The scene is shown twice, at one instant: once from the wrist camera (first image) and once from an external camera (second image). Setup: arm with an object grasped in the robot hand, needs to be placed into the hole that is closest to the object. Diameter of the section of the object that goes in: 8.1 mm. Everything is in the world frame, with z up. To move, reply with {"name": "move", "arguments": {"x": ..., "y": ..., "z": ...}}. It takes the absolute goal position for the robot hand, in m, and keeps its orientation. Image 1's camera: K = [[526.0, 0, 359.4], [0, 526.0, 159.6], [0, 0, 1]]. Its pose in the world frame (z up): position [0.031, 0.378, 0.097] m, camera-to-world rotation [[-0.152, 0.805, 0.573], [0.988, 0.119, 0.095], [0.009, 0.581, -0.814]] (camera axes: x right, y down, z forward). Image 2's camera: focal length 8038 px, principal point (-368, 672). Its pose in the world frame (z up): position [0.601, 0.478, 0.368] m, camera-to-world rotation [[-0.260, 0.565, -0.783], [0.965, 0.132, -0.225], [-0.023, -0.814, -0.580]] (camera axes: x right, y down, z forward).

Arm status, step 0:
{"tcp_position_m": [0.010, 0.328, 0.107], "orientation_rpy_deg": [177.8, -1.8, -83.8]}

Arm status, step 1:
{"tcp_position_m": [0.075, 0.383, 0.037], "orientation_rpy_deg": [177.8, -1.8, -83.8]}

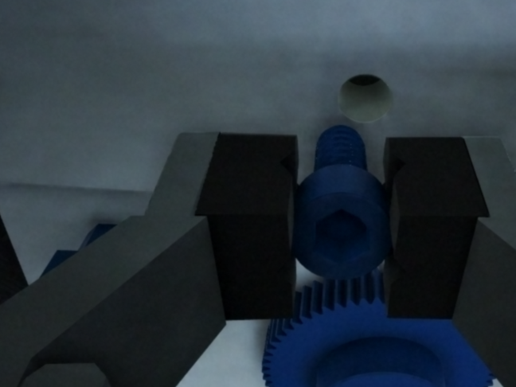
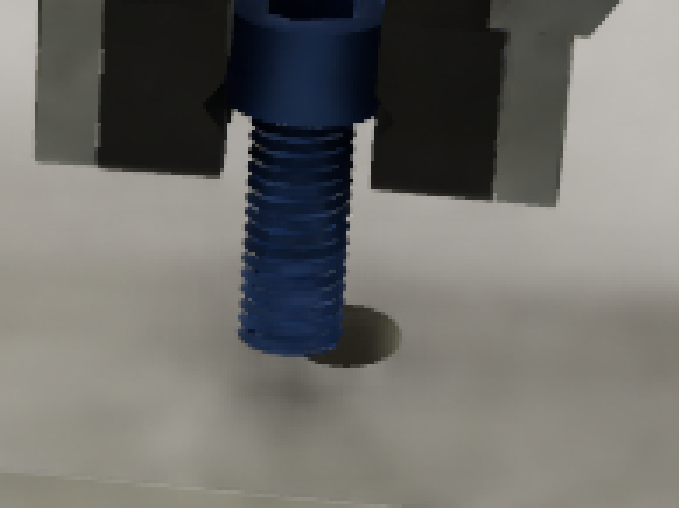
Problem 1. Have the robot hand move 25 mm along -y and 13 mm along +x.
{"name": "move", "arguments": {"x": 0.088, "y": 0.358, "z": 0.037}}
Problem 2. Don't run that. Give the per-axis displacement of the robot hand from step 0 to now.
[0.065, 0.055, -0.070]
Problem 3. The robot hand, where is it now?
[0.075, 0.383, 0.037]
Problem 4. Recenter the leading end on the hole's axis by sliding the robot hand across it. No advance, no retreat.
{"name": "move", "arguments": {"x": 0.067, "y": 0.386, "z": 0.037}}
